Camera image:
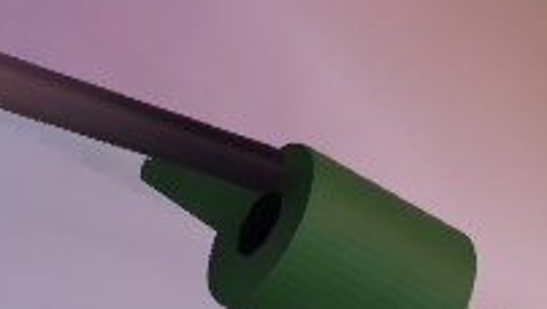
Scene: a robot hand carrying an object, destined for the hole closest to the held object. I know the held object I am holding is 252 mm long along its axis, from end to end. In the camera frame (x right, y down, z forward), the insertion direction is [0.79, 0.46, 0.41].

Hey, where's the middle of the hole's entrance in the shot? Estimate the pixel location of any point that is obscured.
(259, 222)
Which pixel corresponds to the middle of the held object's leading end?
(269, 170)
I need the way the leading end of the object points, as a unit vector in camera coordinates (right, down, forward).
[0.76, 0.28, 0.58]
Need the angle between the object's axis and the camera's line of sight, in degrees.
55°
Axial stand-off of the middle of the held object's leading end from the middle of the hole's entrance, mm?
1.8 mm
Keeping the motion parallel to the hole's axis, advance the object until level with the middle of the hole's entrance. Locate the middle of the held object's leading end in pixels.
(285, 178)
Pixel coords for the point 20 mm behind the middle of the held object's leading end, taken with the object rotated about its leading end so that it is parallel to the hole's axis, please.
(95, 73)
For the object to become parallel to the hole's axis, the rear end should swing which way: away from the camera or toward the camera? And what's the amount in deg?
away, 12°
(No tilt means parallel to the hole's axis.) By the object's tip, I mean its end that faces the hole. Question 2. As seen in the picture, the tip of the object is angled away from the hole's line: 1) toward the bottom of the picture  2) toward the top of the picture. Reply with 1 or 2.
2
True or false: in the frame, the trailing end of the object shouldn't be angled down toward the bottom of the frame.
True
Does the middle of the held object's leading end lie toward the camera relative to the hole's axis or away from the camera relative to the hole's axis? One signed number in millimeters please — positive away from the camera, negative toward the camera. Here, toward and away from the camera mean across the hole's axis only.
-0.3
